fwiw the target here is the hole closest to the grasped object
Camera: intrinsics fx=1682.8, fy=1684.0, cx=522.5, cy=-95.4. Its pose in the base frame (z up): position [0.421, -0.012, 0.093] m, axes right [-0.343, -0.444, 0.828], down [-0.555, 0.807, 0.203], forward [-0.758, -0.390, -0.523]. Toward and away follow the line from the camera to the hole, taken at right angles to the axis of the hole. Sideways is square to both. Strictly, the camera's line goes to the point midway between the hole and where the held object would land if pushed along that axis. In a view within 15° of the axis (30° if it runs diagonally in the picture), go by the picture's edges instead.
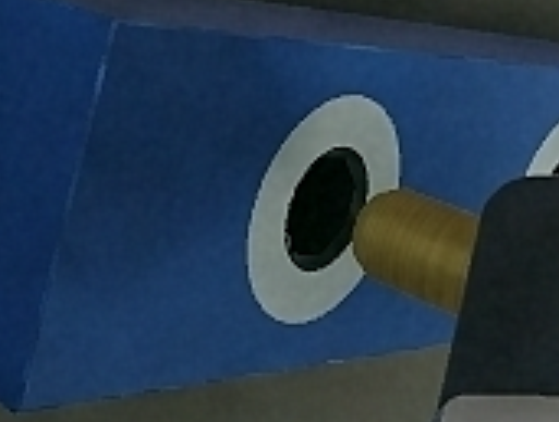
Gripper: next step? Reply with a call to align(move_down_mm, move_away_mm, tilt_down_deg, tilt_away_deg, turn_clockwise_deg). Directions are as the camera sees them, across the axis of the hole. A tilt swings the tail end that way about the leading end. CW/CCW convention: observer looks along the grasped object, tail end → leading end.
align(0.0, 6.3, -1, 0, 0)
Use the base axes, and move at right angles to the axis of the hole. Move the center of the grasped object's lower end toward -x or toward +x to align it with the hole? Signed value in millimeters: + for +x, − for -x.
-6
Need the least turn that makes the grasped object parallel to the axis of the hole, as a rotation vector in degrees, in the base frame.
[1, 0, 0]
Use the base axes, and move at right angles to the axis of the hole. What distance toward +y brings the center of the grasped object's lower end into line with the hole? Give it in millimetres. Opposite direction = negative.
-1
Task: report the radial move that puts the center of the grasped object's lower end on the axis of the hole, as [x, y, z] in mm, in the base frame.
[-6.1, -1.5, 0.0]
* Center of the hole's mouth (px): [327, 208]
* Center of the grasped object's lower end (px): [373, 226]
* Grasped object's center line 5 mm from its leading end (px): [420, 245]
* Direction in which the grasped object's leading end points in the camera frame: [-0.82, -0.22, 0.53]
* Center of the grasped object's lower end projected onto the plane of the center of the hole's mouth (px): [289, 193]
